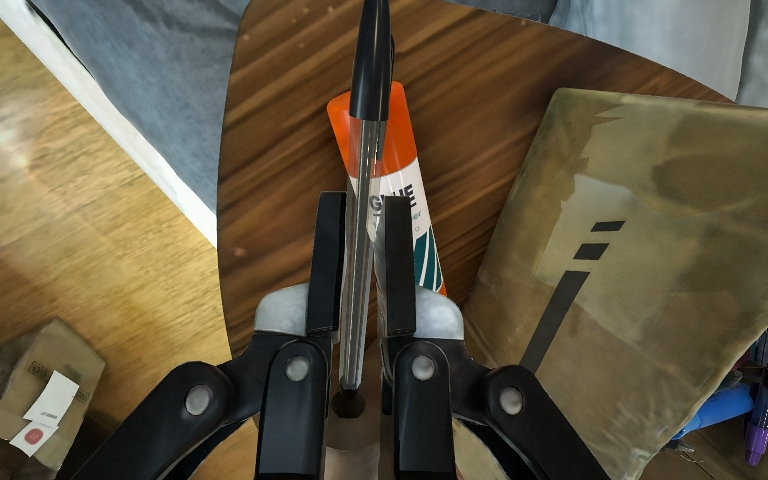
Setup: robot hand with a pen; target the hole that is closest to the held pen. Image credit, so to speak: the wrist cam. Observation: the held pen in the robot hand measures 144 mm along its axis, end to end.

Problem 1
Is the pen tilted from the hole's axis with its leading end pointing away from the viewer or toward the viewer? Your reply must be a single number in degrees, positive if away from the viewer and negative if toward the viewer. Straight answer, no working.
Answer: 7
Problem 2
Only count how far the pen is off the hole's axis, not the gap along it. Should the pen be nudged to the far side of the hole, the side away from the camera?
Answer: No
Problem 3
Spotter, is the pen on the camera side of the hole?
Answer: No
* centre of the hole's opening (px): (348, 404)
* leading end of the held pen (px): (349, 394)
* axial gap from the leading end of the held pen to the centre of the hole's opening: 1.1 mm
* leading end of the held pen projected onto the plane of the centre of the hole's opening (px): (348, 396)
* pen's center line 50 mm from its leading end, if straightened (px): (355, 298)
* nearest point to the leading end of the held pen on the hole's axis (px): (348, 402)
